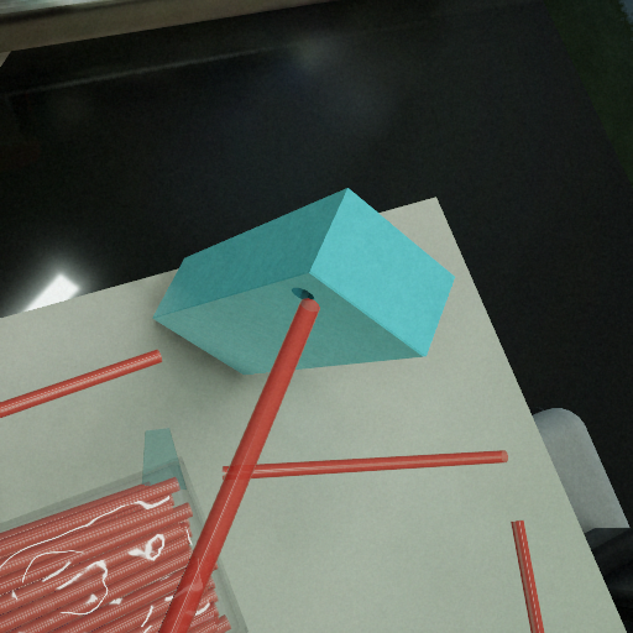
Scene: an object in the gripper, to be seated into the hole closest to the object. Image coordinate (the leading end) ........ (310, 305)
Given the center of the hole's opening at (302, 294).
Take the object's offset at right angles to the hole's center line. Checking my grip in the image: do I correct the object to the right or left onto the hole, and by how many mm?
Left, 3.0 mm
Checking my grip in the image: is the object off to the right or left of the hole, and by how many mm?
Right, 3.0 mm
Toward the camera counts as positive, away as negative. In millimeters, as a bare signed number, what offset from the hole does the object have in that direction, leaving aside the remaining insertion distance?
9.4
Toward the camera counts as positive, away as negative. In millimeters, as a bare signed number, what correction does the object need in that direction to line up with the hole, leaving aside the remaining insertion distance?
-9.4
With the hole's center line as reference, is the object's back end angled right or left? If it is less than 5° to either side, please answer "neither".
neither
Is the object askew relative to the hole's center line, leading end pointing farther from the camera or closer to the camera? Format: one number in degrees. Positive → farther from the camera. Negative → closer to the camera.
11
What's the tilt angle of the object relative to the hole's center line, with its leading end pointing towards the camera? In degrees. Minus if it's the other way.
-11
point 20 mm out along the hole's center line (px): (274, 356)
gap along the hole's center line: 6.0 mm
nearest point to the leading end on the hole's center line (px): (294, 312)
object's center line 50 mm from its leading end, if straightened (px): (230, 482)
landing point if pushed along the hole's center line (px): (318, 286)
